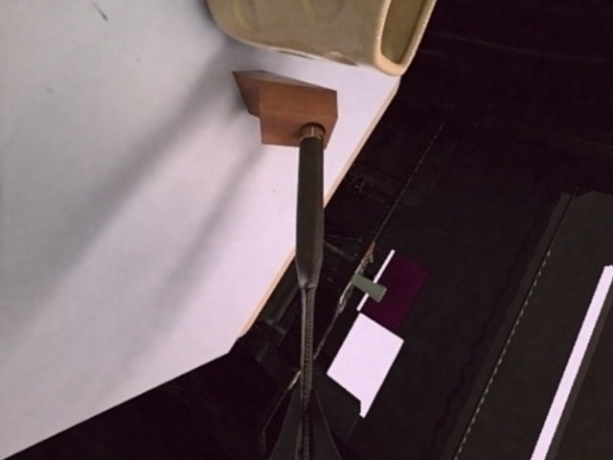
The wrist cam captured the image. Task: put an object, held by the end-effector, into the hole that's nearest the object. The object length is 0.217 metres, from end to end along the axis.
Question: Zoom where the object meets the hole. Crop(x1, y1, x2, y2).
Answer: crop(240, 110, 370, 240)
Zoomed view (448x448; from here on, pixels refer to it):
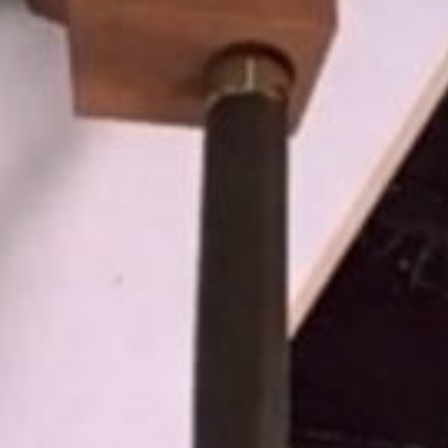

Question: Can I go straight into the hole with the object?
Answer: Yes. It's lined up and straight, so push it straight in.

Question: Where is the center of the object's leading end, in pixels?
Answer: x=248, y=80

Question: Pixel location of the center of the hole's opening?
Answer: x=248, y=75

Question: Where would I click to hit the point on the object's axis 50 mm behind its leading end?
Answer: x=248, y=292

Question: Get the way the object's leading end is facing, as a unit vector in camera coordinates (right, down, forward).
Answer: [0.00, -0.98, 0.21]

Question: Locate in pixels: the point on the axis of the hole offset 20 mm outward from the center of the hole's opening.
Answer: x=249, y=155

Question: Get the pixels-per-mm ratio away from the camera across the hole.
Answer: 3.1

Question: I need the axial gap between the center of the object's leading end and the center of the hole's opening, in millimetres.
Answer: 1 mm

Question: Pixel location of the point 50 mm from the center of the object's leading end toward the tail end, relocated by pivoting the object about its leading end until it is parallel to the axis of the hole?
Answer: x=249, y=289

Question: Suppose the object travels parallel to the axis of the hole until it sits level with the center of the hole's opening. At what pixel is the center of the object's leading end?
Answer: x=248, y=76

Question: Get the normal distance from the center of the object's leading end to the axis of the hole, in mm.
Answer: 0 mm
